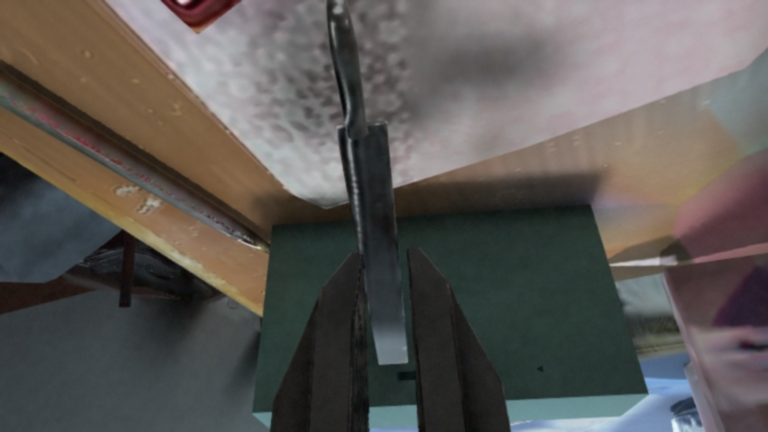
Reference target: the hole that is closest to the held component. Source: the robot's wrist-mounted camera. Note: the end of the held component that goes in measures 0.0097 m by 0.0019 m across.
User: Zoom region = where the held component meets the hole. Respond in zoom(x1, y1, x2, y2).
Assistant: zoom(340, 290, 460, 410)
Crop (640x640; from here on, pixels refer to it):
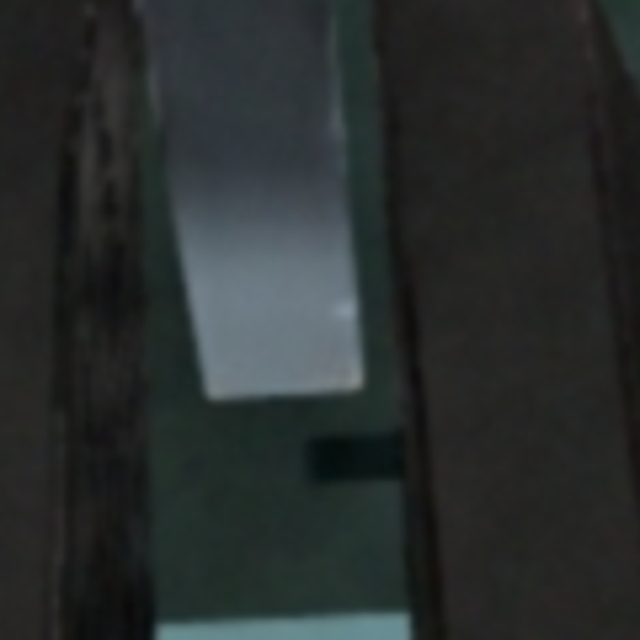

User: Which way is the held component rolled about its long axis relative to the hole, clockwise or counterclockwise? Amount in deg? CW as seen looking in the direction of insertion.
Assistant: 0 deg

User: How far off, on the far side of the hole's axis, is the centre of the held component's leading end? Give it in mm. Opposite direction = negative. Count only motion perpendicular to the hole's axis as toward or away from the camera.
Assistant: 2.0

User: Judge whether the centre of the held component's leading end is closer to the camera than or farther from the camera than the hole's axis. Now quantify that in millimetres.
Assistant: 2.0 mm farther

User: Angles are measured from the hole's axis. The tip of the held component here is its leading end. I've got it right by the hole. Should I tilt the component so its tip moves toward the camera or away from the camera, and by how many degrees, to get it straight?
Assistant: Tip away from the camera, 8°

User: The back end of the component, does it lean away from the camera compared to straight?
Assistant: Yes

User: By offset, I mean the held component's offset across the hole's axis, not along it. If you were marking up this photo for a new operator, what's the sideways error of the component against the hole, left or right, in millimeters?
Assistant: Left, 5.6 mm

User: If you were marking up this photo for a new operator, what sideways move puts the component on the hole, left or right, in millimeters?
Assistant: Right, 5.6 mm
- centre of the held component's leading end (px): [285, 382]
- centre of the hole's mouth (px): [386, 456]
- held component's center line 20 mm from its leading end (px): [261, 216]
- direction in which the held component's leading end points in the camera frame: [0.08, 0.67, 0.74]
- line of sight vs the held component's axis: 27 deg
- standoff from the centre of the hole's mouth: 10.8 mm
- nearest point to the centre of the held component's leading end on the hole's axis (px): [381, 403]
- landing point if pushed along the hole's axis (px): [295, 436]
